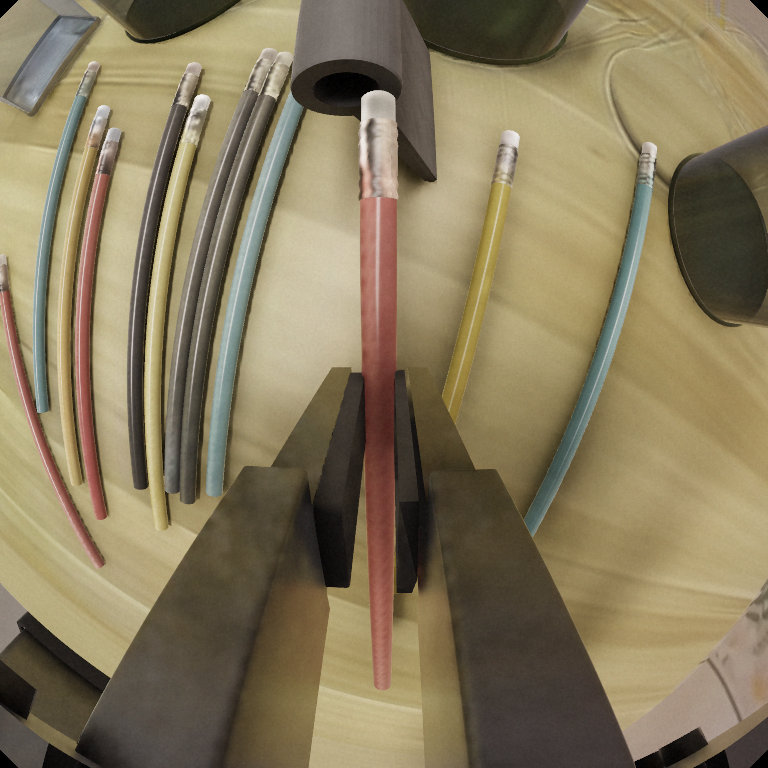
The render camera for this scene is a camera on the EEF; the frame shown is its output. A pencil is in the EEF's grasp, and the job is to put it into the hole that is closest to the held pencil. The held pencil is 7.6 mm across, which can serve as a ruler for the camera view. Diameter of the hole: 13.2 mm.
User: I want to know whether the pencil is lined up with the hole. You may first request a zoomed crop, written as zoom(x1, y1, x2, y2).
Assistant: zoom(280, 40, 470, 230)
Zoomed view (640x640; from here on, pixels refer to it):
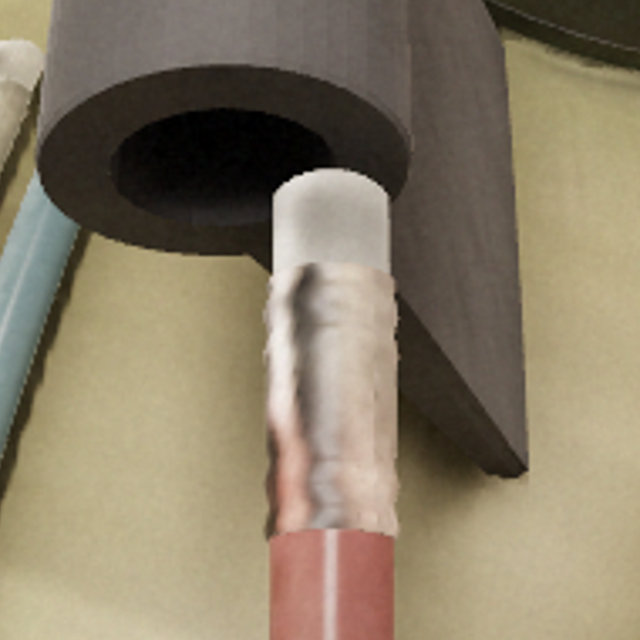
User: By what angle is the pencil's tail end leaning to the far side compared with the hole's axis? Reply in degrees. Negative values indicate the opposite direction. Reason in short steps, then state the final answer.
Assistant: If it were straight, the pencil would be seen about 56° from end-on
It's seen about 63° from end-on
Its tail end leans 63 - 56 = 7° to the far side, so its leading end points to the near side
So: 7
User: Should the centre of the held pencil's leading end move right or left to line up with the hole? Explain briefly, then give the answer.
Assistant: Leading end at (331, 188), hole at (223, 171)
Gap along the axis ≈ 1.2 mm
Pushed straight in, it lands at (330, 172)
Its miss has a component of 107.7 px right
Scale that way ≈ 17.15 px/mm
Offset = 107.7 / 17.15 = 6.3 mm
So: left
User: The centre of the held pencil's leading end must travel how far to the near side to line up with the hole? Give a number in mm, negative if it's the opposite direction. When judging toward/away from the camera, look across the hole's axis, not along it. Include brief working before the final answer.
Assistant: Leading end at (331, 188), hole at (223, 171)
Gap along the axis ≈ 1.2 mm
Pushed straight in, it lands at (330, 172)
Its miss has a component of 1.8 px to the far side
Scale that way ≈ 8.76 px/mm
Offset = 1.8 / 8.76 = 0.2 mm
So: 0.2
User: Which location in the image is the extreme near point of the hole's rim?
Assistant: (219, 108)
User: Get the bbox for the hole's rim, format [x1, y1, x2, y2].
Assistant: [110, 109, 337, 224]
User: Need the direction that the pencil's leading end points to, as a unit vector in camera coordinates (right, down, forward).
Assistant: [0.00, -0.95, -0.30]
